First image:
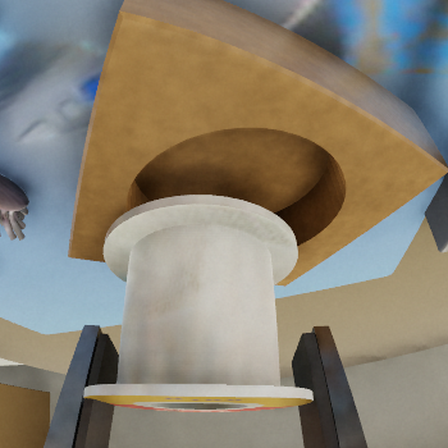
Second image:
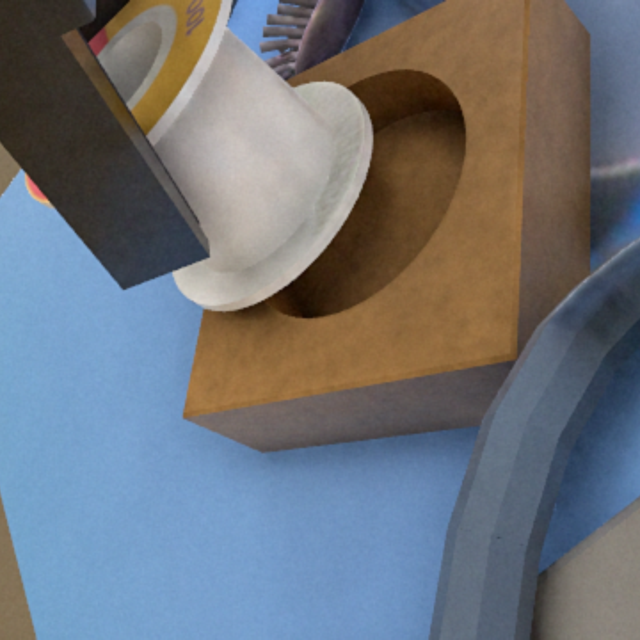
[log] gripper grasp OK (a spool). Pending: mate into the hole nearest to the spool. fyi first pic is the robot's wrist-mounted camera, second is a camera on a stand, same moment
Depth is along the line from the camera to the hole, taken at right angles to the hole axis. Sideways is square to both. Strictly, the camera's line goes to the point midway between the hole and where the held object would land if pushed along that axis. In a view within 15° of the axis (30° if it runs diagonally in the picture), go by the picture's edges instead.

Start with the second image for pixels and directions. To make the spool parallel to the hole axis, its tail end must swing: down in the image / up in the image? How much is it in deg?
down, 3°
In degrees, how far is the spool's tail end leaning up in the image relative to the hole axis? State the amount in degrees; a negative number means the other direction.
+3
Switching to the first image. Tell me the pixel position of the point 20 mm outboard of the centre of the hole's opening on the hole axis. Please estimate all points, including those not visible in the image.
[248, 294]
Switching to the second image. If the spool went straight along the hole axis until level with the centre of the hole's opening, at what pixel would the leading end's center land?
[280, 204]
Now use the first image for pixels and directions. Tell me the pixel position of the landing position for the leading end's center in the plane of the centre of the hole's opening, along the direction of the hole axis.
[199, 245]
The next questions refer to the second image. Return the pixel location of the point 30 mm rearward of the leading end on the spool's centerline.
[152, 103]
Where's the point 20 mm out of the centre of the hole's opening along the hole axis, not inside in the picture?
[271, 133]
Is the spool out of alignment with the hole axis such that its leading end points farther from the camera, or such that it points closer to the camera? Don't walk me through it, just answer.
closer
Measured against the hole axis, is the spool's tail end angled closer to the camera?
no
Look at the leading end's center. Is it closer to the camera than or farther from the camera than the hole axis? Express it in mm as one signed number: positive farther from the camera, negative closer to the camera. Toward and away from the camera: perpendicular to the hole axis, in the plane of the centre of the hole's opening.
+14.3
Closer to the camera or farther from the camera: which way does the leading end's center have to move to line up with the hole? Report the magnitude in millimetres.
closer, 14.3 mm
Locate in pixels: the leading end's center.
[268, 196]
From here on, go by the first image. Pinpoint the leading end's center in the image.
[200, 256]
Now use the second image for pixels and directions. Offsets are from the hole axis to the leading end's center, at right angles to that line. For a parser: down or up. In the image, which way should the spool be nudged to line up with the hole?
up
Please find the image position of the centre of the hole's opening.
[346, 190]
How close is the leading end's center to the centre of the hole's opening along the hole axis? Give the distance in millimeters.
3.3 mm
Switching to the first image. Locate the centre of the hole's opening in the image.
[238, 212]
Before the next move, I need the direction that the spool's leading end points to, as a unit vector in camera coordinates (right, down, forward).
[0.01, -0.89, 0.46]
